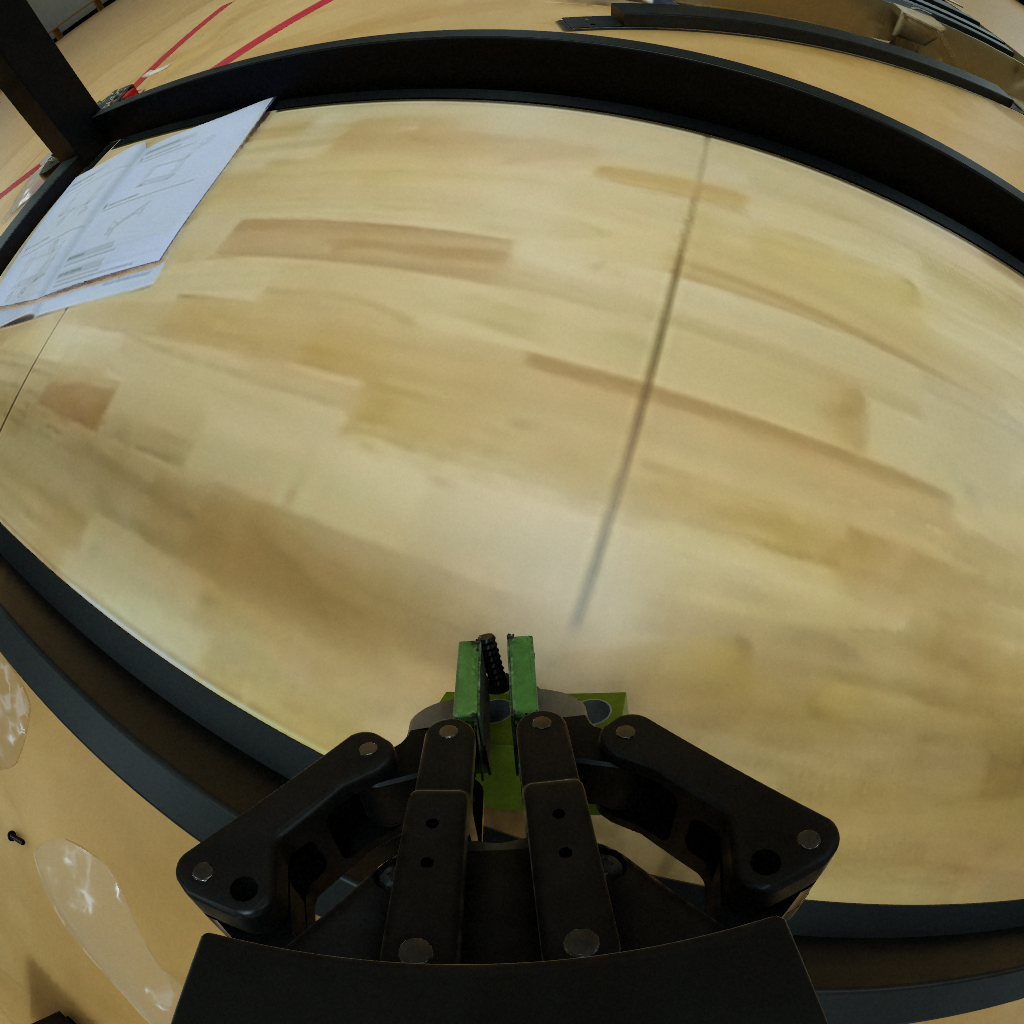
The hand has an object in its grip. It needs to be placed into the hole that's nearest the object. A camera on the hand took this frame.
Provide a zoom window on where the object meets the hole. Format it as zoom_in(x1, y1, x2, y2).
zoom_in(440, 610, 600, 770)
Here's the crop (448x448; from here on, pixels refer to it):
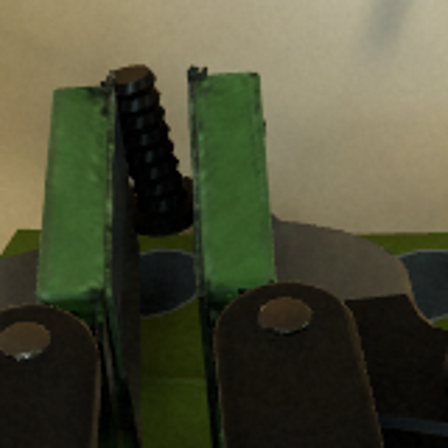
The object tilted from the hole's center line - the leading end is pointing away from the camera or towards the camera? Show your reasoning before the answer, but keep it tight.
If it were straight, the object would be seen about 56° from end-on
It's seen about 62° from end-on
Its tail end leans 62 - 56 = 6° away from the camera, so its leading end points towards the camera
So: Towards
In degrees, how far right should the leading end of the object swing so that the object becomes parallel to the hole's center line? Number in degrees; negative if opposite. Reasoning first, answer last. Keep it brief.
Leading end at [169, 225]
10 mm back along its center line: [148, 149]
If it were straight, that would be at [150, 153]
The difference has a component of 1.2 px left
At about 8.97 px/mm, that's 1.2 / 8.97 = 0.1 mm
Its tail end leans asin(0.1 / 10) = 1° that way, so its leading end points right
So: -1
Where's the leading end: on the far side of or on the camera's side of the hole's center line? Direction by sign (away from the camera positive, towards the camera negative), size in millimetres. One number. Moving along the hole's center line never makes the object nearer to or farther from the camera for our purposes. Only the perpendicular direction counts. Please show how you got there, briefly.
Leading end at [169, 225], hole at [152, 282]
Gap along the axis ≈ 11.4 mm
Pushed straight in, it lands at [189, 300]
Its miss has a component of 27.1 px towards the camera
Scale that way ≈ 4.88 px/mm
Offset = 27.1 / 4.88 = 5.6 mm
So: -5.6
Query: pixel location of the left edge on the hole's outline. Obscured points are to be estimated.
[101, 295]
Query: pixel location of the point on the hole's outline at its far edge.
[145, 253]
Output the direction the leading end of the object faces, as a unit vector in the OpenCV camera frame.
[0.23, 0.96, 0.15]
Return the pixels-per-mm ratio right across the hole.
8.2
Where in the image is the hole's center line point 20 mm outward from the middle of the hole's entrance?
[115, 147]
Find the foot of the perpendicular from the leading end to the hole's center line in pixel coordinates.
[131, 208]
